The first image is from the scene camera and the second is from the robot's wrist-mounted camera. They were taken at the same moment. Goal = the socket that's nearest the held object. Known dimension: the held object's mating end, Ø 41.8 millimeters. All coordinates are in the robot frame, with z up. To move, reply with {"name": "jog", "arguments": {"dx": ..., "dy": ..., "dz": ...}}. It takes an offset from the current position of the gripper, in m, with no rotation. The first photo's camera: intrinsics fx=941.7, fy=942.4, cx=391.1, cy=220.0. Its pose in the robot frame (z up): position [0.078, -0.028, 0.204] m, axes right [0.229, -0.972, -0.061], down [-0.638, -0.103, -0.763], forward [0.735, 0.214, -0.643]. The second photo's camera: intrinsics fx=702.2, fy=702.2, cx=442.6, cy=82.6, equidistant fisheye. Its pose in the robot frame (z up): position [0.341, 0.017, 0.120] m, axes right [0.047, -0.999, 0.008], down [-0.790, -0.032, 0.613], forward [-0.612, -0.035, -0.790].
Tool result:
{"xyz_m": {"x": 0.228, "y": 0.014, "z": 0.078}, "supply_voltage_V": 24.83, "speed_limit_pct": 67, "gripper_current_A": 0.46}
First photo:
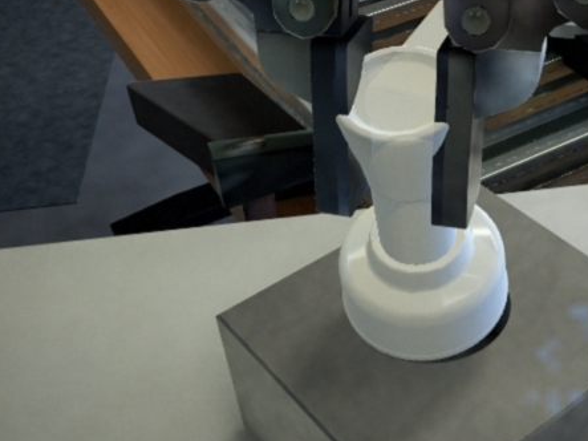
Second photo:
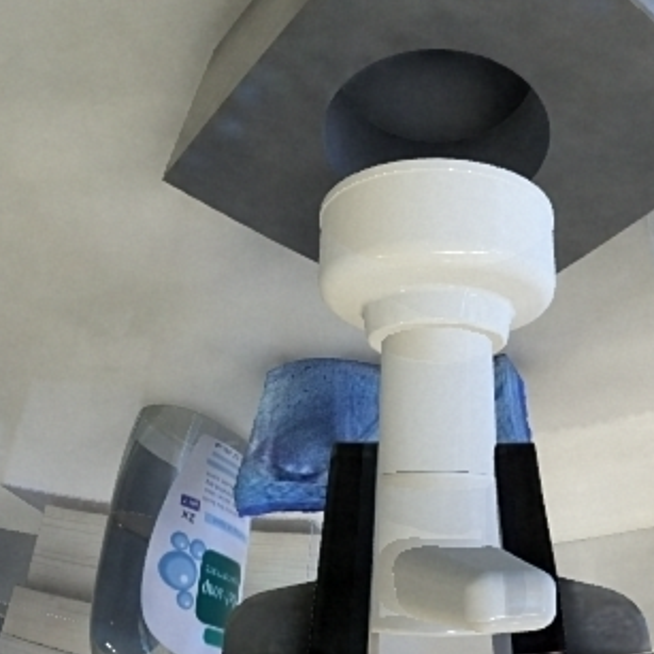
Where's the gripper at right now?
{"x": 0.228, "y": 0.014, "z": 0.078}
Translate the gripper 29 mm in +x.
{"name": "jog", "arguments": {"dx": 0.029, "dy": 0.000, "dz": 0.000}}
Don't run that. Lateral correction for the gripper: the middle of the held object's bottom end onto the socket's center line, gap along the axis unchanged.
{"name": "jog", "arguments": {"dx": 0.008, "dy": 0.000, "dz": 0.000}}
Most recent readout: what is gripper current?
0.46 A
